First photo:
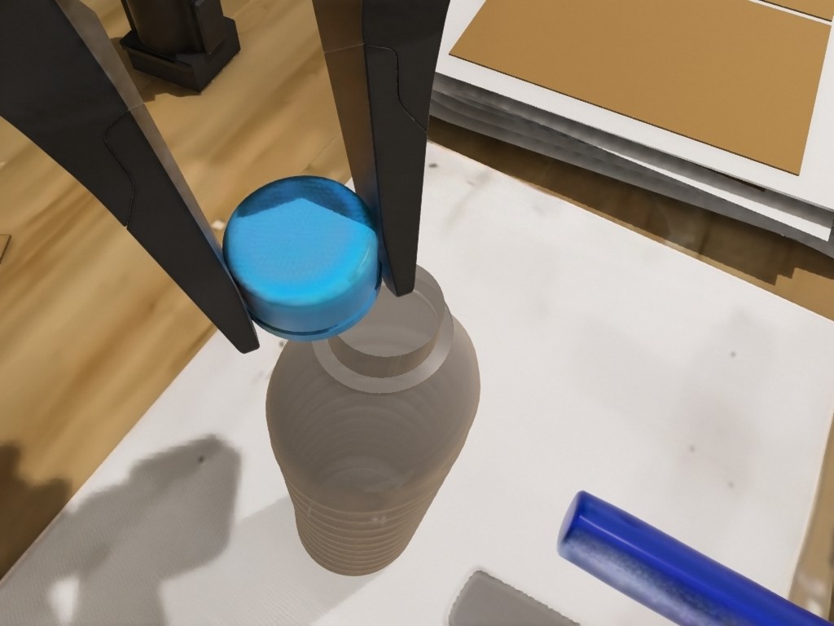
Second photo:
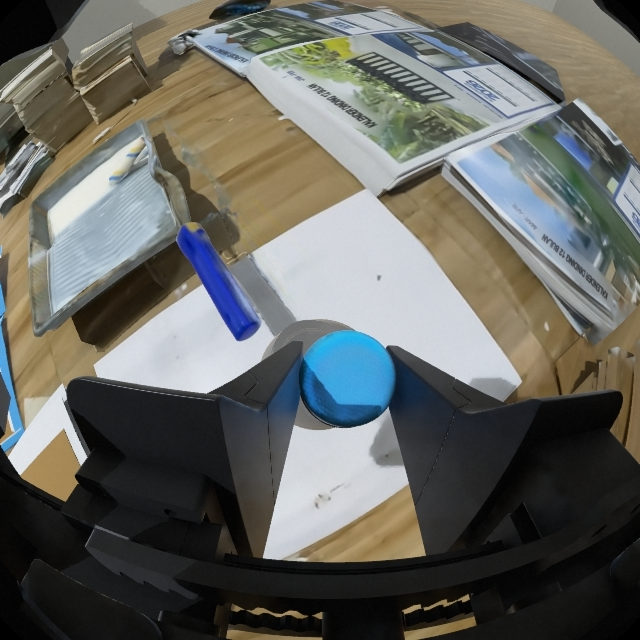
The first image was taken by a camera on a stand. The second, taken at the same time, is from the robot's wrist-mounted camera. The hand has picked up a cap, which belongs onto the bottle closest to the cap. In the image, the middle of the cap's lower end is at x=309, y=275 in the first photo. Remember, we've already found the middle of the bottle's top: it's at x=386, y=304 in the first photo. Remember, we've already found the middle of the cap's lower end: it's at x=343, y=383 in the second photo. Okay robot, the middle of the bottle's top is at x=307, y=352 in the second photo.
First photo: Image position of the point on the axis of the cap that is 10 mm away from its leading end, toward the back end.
x=302, y=251
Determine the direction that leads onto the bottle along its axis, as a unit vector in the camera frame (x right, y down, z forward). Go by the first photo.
[-0.05, 0.52, 0.86]
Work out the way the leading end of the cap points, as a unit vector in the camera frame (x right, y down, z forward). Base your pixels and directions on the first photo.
[0.00, 0.44, 0.90]
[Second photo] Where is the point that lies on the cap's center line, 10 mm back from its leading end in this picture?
x=347, y=379
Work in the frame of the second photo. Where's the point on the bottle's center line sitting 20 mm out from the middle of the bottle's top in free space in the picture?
x=303, y=341
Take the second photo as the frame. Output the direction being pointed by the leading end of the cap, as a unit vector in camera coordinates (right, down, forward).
[-0.05, 0.34, 0.94]
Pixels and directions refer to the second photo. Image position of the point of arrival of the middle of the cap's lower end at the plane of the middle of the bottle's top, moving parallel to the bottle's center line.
x=343, y=384
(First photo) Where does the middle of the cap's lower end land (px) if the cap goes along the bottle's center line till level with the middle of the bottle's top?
x=311, y=283
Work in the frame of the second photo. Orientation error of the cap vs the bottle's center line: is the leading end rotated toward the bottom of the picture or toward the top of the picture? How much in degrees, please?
3° down
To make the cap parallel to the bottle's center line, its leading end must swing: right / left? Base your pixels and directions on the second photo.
Right
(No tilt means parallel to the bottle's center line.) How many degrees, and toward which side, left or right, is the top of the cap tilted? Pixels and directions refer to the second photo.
4 degrees, right
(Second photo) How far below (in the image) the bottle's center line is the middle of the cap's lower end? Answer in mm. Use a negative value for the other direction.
12.1
